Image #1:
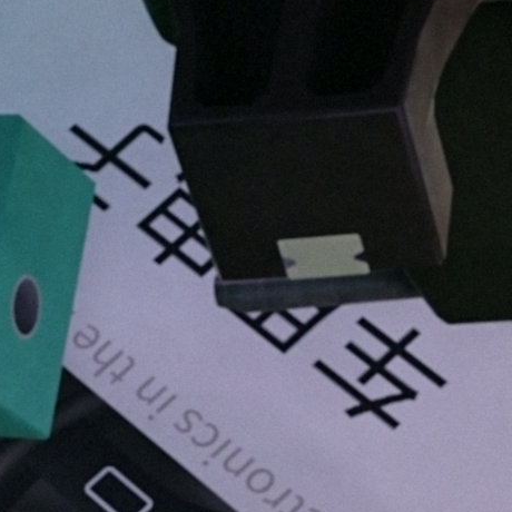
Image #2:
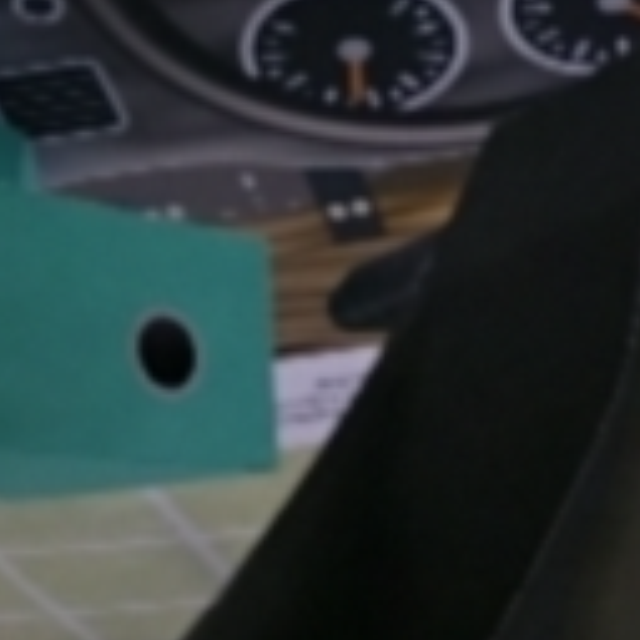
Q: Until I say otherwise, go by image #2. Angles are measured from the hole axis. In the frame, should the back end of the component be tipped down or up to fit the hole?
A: down
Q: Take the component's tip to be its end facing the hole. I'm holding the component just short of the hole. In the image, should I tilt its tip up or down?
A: Up
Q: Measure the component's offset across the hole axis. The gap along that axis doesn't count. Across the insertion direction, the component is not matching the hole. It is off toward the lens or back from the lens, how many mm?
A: Toward the lens, 2.9 mm.
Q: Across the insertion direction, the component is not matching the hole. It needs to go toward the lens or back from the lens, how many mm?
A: Back from the lens, 2.9 mm.
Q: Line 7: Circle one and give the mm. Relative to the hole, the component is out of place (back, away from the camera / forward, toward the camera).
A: Forward, toward the camera, 2.9 mm
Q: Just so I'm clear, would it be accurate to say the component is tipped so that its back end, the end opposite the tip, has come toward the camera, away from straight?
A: Yes
